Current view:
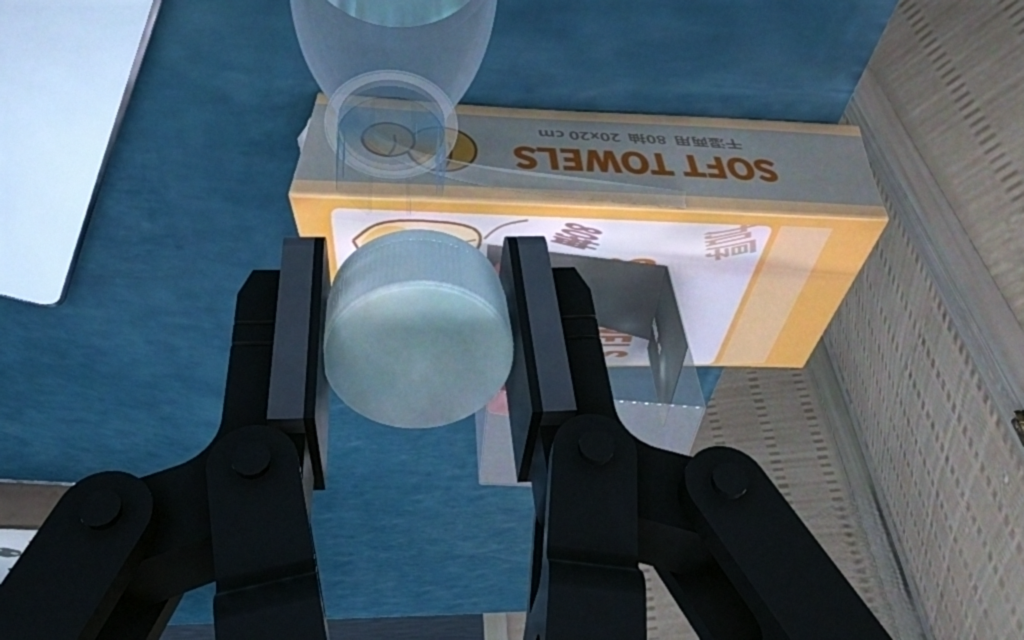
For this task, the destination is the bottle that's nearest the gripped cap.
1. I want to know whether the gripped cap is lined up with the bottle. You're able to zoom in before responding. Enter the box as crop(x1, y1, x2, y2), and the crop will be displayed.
crop(150, 0, 690, 540)
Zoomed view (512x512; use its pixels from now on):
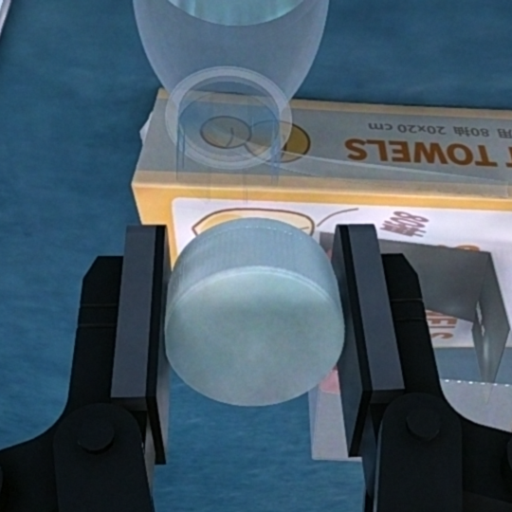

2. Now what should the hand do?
Swing the gripped cap's tail end 14° farther from the camera, pivoting on its leading end. Shift the gripped cap 5 mm left and 15 mm farther from the camera. Then guide it straight on.

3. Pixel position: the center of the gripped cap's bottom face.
(253, 286)

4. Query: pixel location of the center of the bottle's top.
(228, 169)

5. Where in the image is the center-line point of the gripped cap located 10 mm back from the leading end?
(254, 319)

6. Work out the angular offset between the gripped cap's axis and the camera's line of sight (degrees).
36

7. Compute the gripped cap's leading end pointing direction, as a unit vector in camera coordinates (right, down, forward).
[-0.11, -0.60, 0.79]

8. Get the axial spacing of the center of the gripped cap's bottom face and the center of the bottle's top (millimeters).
49

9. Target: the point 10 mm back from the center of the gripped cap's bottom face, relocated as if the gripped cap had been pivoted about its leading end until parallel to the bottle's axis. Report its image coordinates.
(253, 329)

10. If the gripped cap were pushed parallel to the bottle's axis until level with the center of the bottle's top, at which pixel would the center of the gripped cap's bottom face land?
(251, 118)
